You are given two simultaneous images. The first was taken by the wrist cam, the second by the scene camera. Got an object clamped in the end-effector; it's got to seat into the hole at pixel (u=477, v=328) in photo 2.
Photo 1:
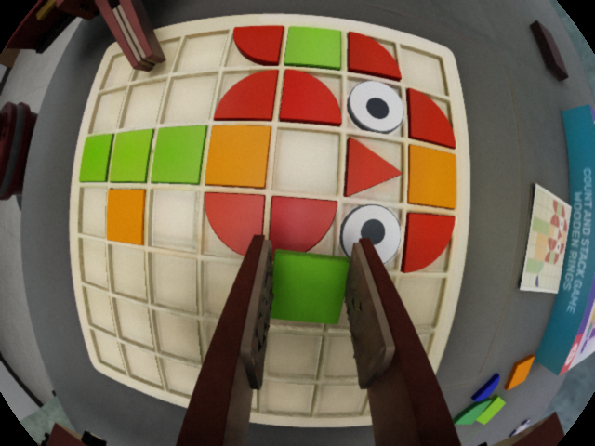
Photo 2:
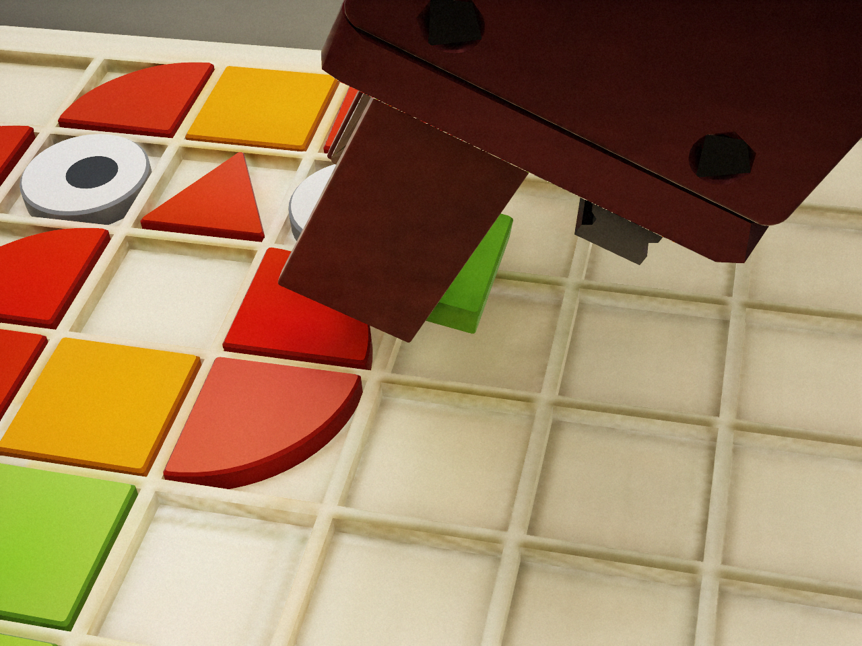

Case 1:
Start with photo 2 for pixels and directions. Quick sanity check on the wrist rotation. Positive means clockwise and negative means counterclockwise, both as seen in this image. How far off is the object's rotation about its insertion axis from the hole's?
2°
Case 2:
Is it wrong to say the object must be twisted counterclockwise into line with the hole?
No
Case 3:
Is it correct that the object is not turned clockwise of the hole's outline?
No
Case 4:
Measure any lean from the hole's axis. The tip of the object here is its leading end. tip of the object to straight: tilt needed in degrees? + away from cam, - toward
-2°
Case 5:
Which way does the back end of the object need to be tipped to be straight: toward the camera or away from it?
The back end needs to be tipped away from the camera.
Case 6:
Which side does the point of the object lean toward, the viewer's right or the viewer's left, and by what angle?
The viewer's left, 9°
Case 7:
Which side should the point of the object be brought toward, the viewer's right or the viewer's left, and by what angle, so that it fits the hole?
The viewer's right, 9°
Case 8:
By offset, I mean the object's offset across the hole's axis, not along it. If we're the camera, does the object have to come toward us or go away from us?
toward us
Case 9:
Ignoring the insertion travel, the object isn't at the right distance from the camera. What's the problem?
It's too far from the camera.
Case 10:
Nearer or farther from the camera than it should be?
farther
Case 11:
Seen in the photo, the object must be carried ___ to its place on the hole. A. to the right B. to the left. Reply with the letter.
A
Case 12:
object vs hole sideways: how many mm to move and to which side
9.3 mm, right
